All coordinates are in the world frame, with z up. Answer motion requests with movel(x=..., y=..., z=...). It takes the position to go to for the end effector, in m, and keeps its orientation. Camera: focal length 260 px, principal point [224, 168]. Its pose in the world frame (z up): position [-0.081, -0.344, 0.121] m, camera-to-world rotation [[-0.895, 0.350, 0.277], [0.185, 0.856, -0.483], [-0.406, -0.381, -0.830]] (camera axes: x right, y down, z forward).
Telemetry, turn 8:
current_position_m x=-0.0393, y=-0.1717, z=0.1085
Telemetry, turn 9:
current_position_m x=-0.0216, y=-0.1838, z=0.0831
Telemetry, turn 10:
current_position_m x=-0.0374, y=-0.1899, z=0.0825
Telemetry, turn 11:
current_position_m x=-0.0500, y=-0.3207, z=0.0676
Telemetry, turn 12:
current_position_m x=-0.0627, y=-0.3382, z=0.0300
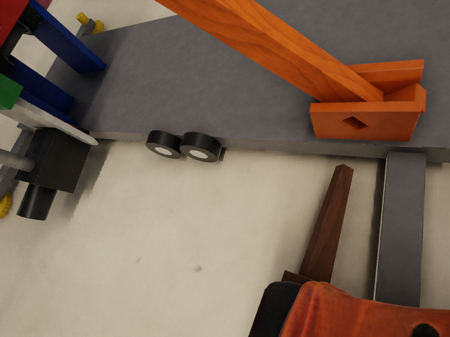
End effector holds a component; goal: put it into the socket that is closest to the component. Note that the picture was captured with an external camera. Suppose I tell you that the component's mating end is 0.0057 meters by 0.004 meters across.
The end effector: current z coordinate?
0.0300 m

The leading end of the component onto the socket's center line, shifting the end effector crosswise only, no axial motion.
movel(x=-0.0641, y=-0.3375, z=0.0316)

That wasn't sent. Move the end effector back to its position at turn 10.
movel(x=-0.0374, y=-0.1899, z=0.0825)
